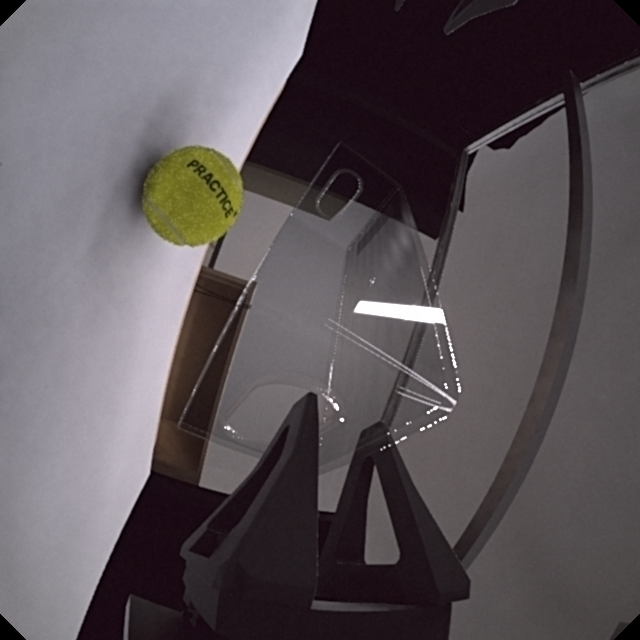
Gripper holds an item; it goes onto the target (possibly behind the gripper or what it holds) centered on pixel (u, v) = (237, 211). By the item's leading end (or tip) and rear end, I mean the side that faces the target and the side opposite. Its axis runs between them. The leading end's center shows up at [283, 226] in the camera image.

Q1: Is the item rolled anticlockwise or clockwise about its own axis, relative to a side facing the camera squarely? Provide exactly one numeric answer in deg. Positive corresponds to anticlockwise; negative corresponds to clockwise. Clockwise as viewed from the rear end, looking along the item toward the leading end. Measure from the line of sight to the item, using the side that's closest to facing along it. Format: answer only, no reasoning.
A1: +28
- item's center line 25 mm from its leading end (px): [315, 246]
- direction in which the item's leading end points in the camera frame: [-0.84, -0.48, -0.26]
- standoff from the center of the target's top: 30.9 mm
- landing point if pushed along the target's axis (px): [238, 211]
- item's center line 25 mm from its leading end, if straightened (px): [319, 240]
